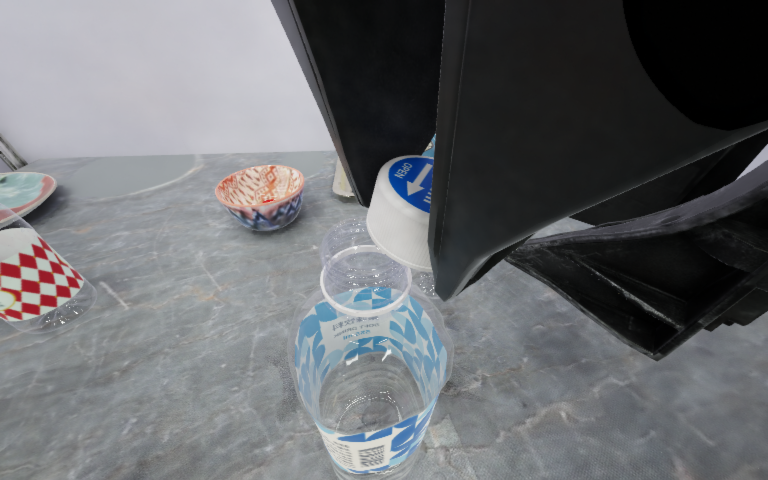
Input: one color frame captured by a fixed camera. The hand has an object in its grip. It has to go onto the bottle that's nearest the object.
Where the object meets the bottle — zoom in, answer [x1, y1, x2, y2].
[280, 60, 640, 420]
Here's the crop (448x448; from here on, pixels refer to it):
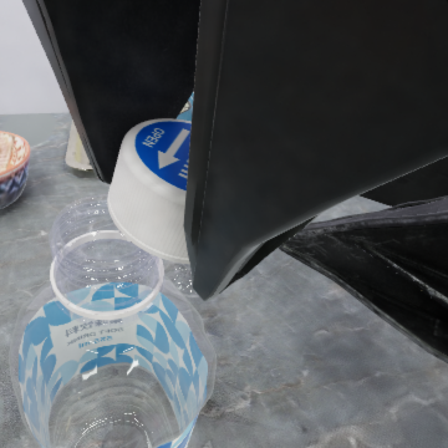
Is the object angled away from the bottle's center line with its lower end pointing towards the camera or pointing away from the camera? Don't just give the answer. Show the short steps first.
Lower end at [174, 210]
10 mm back along its center line: [189, 174]
If it were straight, that would be at [179, 171]
The difference has a component of 2.0 px towards the camera
At about 2.61 px/mm, that's 2.0 / 2.61 = 0.8 mm
Its top leans asin(0.8 / 10) = 5° that way, so its lower end points away from the camera
=> away
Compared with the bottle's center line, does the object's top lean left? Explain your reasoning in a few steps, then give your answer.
Lower end at [174, 210]
10 mm back along its center line: [189, 174]
If it were straight, that would be at [179, 171]
The difference has a component of 9.8 px right
At about 4.96 px/mm, that's 9.8 / 4.96 = 2.0 mm
Its top leans asin(2.0 / 10) = 12° that way, so its lower end points left
=> no
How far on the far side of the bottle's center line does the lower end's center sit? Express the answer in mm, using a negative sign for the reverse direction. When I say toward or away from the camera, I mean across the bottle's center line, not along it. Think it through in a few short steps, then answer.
Lower end at [174, 210], bottle at [107, 223]
Gap along the axis ≈ 5.4 mm
Pushed straight on, it lands at [172, 228]
Its miss has a component of 2.2 px towards the camera
Scale that way ≈ 2.76 px/mm
Offset = 2.2 / 2.76 = 0.8 mm
=> -0.8
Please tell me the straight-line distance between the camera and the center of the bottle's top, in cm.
8.0 cm
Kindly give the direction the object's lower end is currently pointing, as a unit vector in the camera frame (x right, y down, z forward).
[-0.21, 0.69, 0.69]
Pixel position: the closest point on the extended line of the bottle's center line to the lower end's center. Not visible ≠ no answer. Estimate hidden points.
[106, 205]
